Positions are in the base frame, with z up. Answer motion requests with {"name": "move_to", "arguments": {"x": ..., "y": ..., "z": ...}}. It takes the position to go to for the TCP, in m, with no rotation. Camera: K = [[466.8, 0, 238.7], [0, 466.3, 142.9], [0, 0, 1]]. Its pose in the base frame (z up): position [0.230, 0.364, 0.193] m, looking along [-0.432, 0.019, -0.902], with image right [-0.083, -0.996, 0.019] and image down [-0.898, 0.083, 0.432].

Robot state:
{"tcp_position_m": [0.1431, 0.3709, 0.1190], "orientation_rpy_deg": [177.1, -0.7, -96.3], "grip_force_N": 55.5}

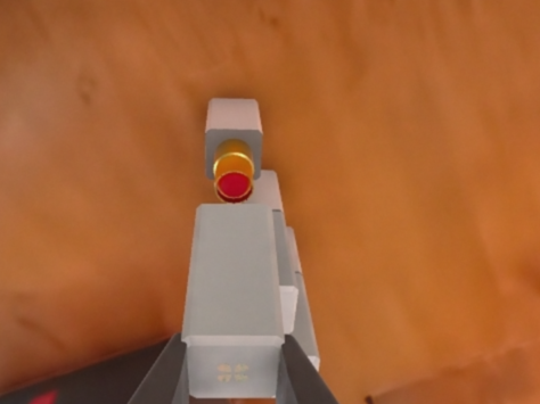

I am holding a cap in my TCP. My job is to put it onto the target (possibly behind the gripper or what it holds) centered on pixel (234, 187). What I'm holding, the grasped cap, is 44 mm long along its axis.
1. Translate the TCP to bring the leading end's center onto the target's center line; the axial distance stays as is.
{"name": "move_to", "arguments": {"x": 0.1450, "y": 0.3705, "z": 0.1190}}
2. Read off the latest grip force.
55.5 N
